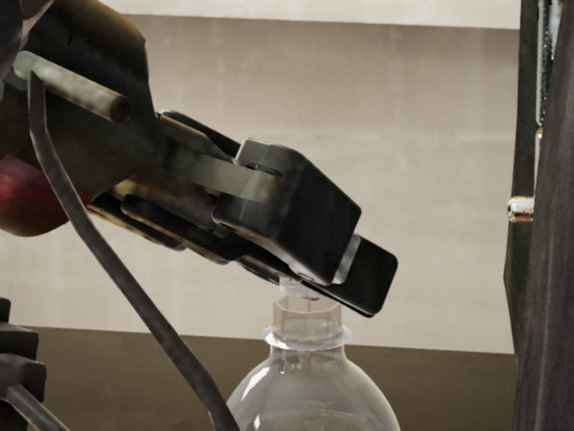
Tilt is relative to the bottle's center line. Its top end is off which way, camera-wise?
Away from the camera.
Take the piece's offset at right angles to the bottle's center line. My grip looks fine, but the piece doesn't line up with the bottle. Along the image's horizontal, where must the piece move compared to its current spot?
To the left of it.
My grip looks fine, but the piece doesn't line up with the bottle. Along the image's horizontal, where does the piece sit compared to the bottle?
To the right of it.
